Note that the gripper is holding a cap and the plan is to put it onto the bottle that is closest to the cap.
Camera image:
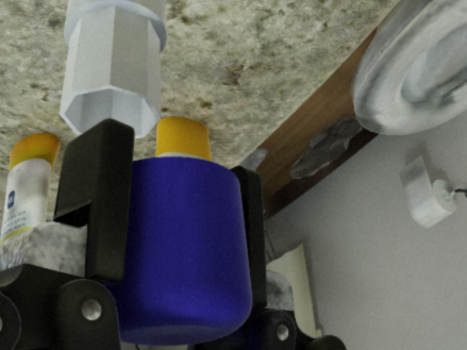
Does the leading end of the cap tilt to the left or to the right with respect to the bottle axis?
left
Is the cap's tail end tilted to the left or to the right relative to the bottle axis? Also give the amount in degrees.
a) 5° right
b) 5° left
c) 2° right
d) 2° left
c
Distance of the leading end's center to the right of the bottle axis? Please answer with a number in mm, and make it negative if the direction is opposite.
15.7
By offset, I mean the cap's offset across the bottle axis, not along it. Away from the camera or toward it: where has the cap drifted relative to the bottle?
Toward it
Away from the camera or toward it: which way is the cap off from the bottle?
toward
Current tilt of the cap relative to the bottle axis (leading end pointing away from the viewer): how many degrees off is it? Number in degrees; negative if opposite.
1
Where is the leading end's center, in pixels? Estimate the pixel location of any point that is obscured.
(165,194)
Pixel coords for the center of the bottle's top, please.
(110,116)
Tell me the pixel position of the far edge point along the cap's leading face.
(161,223)
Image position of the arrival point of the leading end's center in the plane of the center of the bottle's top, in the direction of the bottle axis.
(165,92)
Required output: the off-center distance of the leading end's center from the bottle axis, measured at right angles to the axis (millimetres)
20.3 mm
